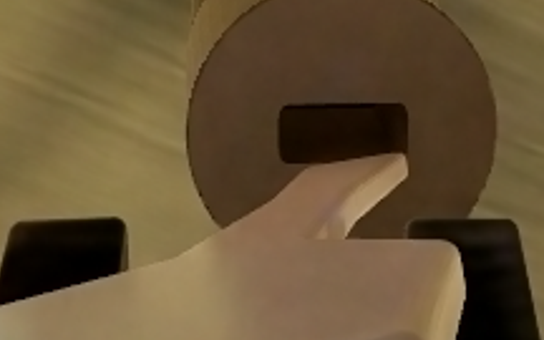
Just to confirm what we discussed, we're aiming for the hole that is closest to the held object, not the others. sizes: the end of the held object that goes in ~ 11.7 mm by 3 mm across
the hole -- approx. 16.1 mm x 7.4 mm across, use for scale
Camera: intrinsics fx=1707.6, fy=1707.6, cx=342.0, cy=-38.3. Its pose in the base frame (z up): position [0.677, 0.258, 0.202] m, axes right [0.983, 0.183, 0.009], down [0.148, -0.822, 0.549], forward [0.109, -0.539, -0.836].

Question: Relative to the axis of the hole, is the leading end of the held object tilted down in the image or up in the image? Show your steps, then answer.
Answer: Leading end at [357, 171]
50 mm back along its center line: [321, 203]
If it were straight, that would be at [415, 314]
The difference has a component of 107.6 px up in the image
At about 11.48 px/mm, that's 107.6 / 11.48 = 9.4 mm
Its rear end leans asin(9.4 / 50) = 11° that way, so its leading end points down in the image
Final answer: Down
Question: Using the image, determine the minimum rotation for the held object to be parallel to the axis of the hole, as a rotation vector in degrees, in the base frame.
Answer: [9, 10, -5]
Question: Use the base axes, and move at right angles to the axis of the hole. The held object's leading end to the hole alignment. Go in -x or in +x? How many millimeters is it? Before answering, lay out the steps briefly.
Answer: Move right ≈ 0.0 mm, along [0.99, 0.14, -0.07]
Move down in the image ≈ -0.7 mm, along [0.16, -0.88, 0.44]
x: 0.0 × 0.99 + -0.7 × 0.16 = -0.1 mm
Final answer: -x, 0.1 mm
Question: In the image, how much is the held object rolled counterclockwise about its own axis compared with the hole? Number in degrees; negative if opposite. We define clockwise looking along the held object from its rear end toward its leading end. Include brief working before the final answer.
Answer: Across its leading end, its midline runs from [354, 158] to [359, 185]
Matched to the hole, that would run from [357, 158] to [357, 185]
So it's rolled about 9° counterclockwise
Final answer: 9
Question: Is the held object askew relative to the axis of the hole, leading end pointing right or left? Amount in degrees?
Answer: Right, 9 degrees
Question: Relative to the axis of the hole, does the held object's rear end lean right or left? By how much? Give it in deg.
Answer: Left, 9 degrees
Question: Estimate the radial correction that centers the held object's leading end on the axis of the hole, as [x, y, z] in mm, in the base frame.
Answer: [-0.1, 0.6, -0.3]
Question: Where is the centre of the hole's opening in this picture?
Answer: [343, 133]
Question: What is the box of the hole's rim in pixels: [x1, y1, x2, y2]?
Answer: [277, 102, 408, 164]
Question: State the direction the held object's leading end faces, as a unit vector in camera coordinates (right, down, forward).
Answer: [0.07, 0.07, 1.00]
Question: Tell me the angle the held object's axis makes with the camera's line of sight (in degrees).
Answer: 5 degrees
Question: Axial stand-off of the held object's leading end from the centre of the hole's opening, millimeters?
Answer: Can't tell exactly from nearly end-on: roughly 6 to 29 mm. A look from the side would settle it.
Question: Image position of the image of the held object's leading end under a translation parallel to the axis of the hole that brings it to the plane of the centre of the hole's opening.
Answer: [343, 138]
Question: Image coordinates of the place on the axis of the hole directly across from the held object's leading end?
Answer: [357, 165]
